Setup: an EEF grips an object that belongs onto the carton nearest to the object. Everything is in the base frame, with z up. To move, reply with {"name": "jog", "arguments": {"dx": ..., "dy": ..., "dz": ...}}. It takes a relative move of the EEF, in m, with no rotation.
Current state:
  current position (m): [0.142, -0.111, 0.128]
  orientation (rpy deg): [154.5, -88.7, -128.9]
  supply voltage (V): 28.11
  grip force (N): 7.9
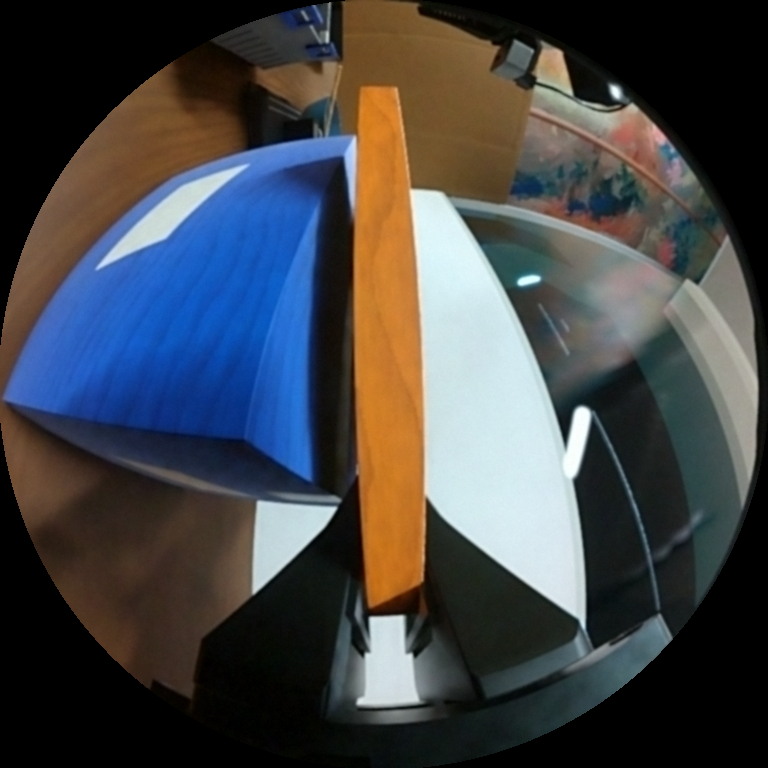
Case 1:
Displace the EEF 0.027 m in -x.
{"name": "jog", "arguments": {"dx": -0.027, "dy": 0.000, "dz": 0.000}}
